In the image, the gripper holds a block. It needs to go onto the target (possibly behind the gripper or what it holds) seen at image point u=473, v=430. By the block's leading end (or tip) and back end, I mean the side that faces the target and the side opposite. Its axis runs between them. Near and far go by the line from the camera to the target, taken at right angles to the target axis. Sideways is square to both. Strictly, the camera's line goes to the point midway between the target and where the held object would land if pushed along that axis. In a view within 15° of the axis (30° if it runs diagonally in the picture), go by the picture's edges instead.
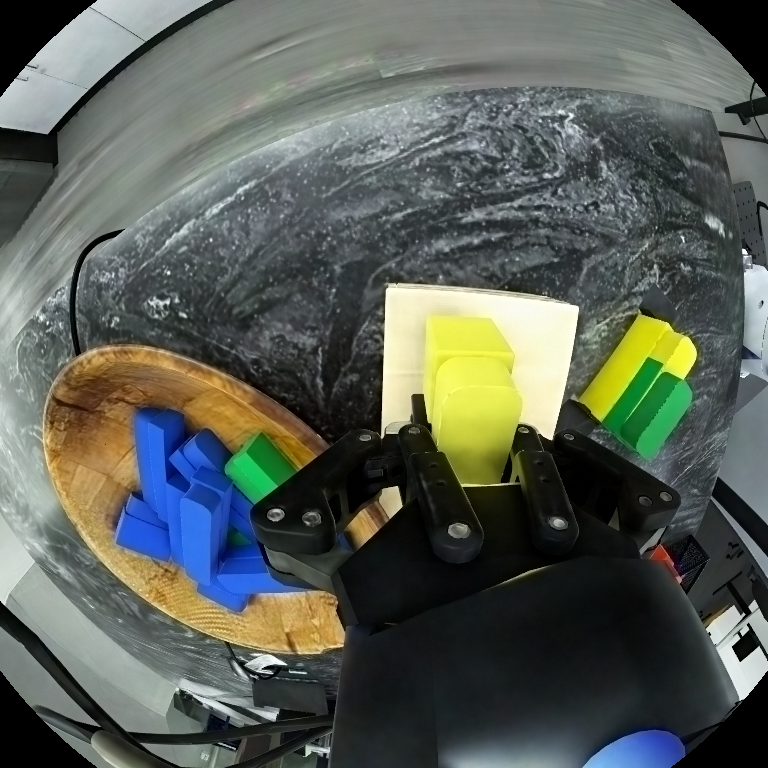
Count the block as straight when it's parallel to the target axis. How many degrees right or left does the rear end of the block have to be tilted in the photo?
5° right.
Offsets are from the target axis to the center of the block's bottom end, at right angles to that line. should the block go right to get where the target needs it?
yes
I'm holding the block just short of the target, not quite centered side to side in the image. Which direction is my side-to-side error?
Leftward.
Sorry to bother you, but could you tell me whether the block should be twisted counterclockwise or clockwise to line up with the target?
Clockwise
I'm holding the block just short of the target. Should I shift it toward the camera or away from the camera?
I should shift it away from the camera.
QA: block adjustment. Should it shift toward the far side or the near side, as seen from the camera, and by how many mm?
Far side, 28.8 mm
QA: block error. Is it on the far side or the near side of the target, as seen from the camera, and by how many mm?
Near side, 28.8 mm
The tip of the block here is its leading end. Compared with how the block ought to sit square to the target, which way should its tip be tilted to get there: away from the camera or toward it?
Away from the camera
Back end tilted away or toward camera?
away
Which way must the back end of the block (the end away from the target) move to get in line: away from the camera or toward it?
Toward it
